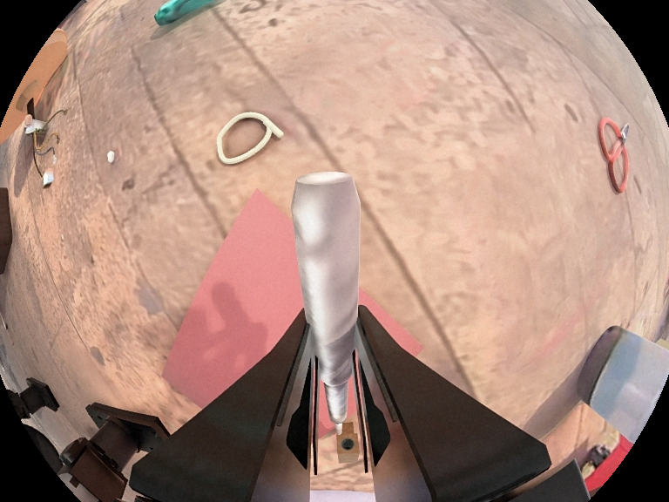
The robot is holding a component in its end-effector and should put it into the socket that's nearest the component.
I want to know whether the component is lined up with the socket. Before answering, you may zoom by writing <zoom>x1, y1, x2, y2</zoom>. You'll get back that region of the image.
<zoom>300, 380, 400, 480</zoom>
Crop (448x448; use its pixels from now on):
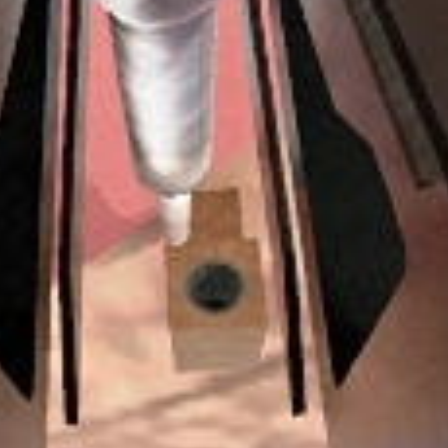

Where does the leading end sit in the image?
[176, 233]

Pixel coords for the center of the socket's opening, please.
[214, 286]

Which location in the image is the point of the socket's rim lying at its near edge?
[215, 310]

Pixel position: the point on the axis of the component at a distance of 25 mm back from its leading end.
[173, 186]

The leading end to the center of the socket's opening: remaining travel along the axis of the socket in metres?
Unclear when looking along the axis: about 0.0010 to 0.0230 m. A look from the side would settle it.

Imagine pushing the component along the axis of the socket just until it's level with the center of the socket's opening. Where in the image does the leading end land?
[177, 251]

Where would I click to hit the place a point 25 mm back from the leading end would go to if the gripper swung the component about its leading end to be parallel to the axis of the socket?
[173, 187]

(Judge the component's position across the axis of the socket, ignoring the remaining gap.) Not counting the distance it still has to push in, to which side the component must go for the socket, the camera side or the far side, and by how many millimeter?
To the camera side, 7.2 mm.
